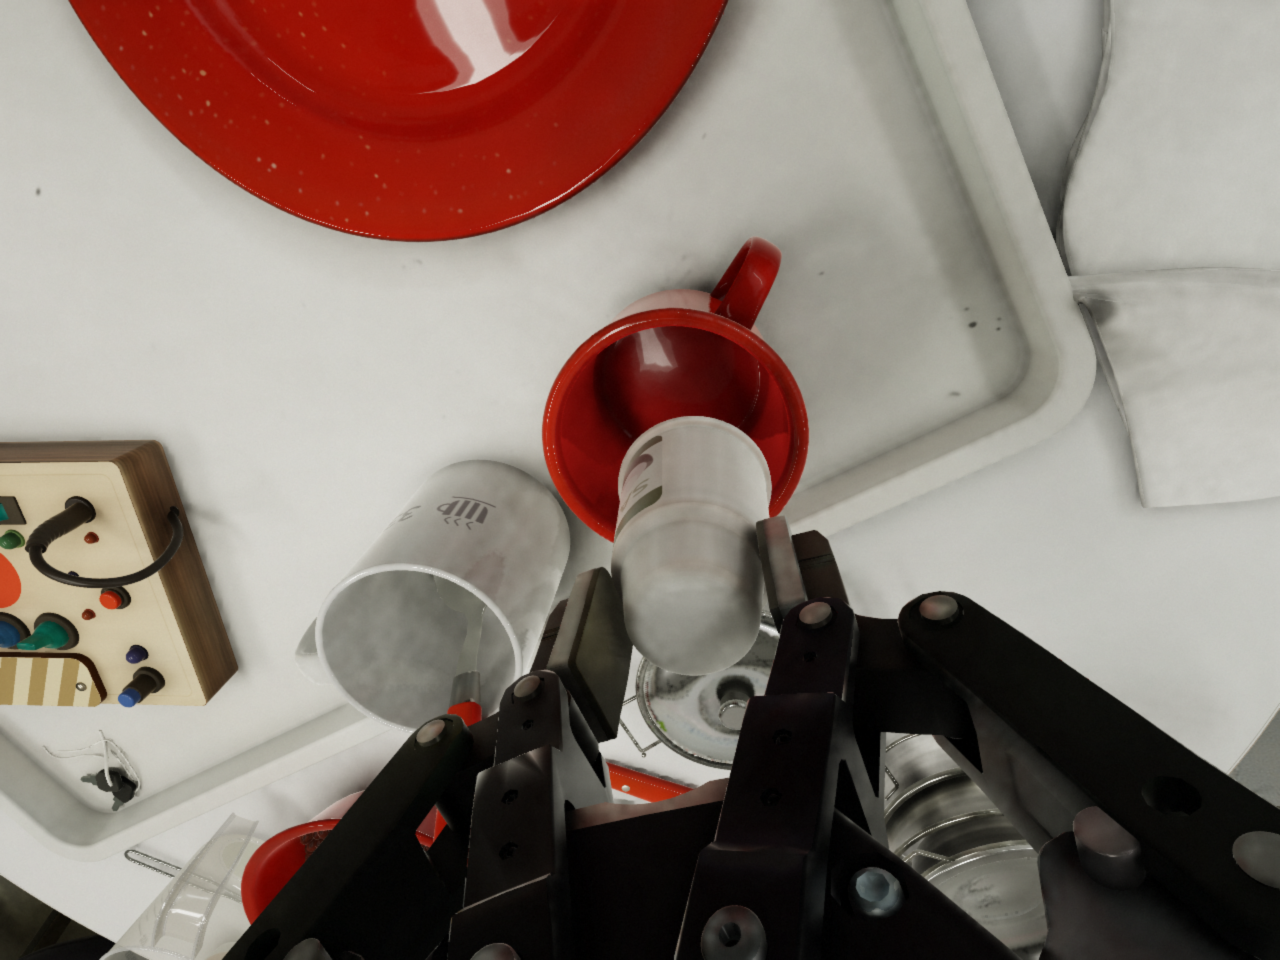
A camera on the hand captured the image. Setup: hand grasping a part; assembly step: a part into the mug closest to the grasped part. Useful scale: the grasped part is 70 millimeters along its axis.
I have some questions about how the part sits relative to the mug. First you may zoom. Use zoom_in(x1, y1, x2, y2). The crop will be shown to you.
zoom_in(460, 260, 920, 720)
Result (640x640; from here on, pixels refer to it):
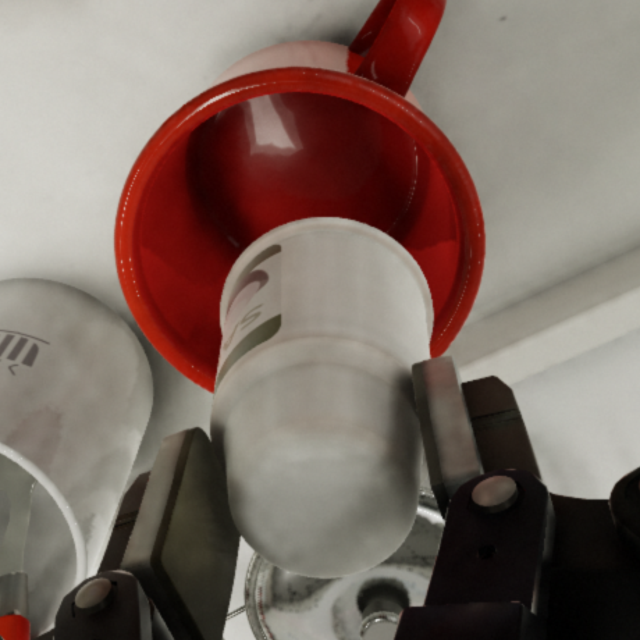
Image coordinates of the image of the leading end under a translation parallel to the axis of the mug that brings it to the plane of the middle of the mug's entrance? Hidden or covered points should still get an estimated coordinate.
(328, 261)
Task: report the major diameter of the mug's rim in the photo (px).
335
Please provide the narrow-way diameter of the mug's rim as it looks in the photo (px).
312
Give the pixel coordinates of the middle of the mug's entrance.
(296, 258)
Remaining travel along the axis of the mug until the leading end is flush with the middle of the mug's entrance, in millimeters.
32.0 mm
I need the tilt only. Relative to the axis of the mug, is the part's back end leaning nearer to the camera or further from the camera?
further
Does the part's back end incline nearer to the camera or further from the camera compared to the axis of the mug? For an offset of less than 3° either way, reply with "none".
none
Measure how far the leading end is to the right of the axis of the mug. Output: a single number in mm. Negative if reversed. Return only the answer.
7.8
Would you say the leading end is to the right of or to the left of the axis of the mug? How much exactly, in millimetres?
7.8 mm right
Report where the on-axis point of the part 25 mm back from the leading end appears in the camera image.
(324, 370)
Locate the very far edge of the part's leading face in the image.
(317, 404)
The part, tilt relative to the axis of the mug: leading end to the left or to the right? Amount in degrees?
1° left
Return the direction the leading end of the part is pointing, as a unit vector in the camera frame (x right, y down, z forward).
[0.08, -0.43, 0.90]
